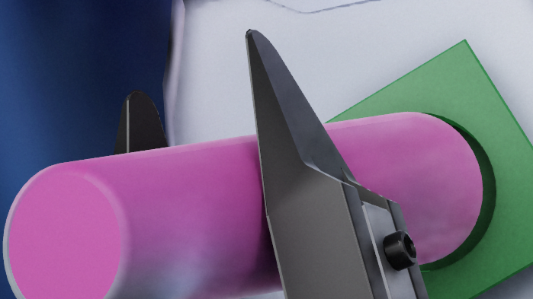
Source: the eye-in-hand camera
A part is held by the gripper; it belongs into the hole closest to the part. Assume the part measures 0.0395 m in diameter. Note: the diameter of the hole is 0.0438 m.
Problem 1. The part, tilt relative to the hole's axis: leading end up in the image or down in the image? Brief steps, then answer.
Leading end at (408, 187)
50 mm back along its center line: (331, 201)
If it were straight, that would be at (369, 169)
The difference has a component of 30.2 px down in the image
At about 4.97 px/mm, that's 30.2 / 4.97 = 6.1 mm
Its back end leans asin(6.1 / 50) = 7° that way, so its leading end points up in the image
Answer: up

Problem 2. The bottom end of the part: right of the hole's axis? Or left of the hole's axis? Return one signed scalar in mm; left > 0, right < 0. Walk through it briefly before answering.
Leading end at (408, 187), hole at (416, 190)
Gap along the axis ≈ 14.3 mm
Pushed straight in, it lands at (416, 191)
Its miss has a component of 0.1 px left
Scale that way ≈ 3.56 px/mm
Offset = 0.1 / 3.56 = 0.0 mm
Answer: 0.0

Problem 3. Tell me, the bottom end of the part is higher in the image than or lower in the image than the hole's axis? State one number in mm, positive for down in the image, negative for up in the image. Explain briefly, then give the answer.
Leading end at (408, 187), hole at (416, 190)
Gap along the axis ≈ 14.3 mm
Pushed straight in, it lands at (416, 191)
Its miss has a component of 0.8 px down in the image
Scale that way ≈ 3.63 px/mm
Offset = 0.8 / 3.63 = 0.2 mm
Answer: 0.2
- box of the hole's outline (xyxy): [340, 112, 496, 271]
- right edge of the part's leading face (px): (483, 186)
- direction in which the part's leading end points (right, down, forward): [0.36, 0.11, 0.93]
